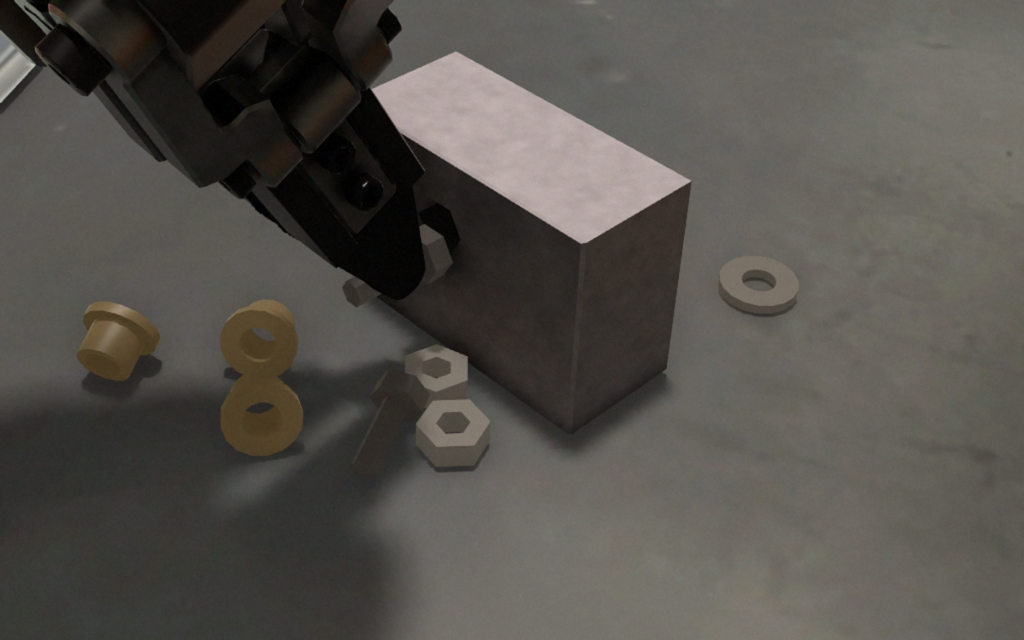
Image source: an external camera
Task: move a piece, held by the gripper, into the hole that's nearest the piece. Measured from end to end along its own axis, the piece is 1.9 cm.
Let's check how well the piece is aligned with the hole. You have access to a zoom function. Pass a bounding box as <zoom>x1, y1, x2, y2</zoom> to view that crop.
<zoom>330, 180, 510, 360</zoom>
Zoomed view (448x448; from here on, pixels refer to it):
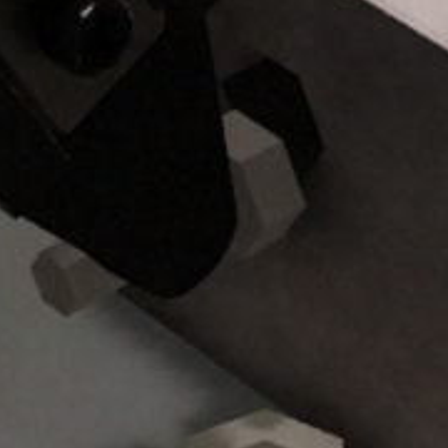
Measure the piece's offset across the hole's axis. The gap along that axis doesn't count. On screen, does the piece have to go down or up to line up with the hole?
Up
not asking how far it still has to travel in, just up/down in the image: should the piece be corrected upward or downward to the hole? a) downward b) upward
b
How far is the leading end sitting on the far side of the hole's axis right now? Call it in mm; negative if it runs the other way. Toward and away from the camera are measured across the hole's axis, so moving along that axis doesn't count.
3.3
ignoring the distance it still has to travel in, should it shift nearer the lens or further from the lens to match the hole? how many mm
nearer the lens, 3.3 mm
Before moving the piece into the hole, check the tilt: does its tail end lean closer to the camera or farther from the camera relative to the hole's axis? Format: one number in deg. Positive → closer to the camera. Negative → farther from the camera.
0
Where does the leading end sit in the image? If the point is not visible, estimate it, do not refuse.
[259, 173]
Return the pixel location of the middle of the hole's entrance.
[272, 114]
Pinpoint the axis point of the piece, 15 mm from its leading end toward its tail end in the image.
[97, 260]
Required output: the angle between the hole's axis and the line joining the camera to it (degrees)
57°
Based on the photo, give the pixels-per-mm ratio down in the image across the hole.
14.1
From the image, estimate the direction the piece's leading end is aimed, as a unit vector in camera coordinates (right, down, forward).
[0.72, -0.43, 0.55]
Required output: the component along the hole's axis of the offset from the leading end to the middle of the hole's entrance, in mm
1.2 mm
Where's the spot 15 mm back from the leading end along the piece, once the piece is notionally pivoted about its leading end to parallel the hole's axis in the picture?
[98, 261]
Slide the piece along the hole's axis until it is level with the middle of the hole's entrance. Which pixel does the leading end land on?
[271, 166]
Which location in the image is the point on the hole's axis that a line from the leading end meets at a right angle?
[259, 121]
